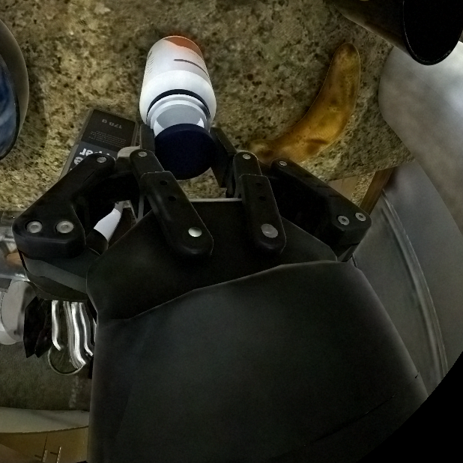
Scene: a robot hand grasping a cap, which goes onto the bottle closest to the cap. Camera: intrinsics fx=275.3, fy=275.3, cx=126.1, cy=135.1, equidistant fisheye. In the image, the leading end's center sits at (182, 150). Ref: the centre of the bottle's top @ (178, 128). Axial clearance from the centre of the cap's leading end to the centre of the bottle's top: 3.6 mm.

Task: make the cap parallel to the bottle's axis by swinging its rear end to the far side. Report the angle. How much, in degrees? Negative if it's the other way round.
0.6
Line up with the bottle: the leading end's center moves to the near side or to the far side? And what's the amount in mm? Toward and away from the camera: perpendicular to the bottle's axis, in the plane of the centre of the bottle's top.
13.0 mm to the near side
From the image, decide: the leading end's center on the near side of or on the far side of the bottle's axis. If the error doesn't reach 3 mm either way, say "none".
far side
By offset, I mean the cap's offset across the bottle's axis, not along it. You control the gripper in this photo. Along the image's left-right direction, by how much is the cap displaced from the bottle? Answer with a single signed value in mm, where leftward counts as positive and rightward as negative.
-1.7 mm
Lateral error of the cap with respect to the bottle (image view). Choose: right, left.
Right
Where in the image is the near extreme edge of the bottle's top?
(177, 103)
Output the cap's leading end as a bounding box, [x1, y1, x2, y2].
[150, 123, 214, 173]
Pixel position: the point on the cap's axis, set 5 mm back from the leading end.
(183, 155)
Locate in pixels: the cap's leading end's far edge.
(183, 173)
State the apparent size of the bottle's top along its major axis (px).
57
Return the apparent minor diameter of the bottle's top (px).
46
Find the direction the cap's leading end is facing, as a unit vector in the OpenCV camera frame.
[0.03, -0.59, 0.80]
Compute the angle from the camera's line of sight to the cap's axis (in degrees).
40.3
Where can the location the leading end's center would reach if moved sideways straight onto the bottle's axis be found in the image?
(179, 132)
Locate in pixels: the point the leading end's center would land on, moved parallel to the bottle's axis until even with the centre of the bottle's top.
(182, 146)
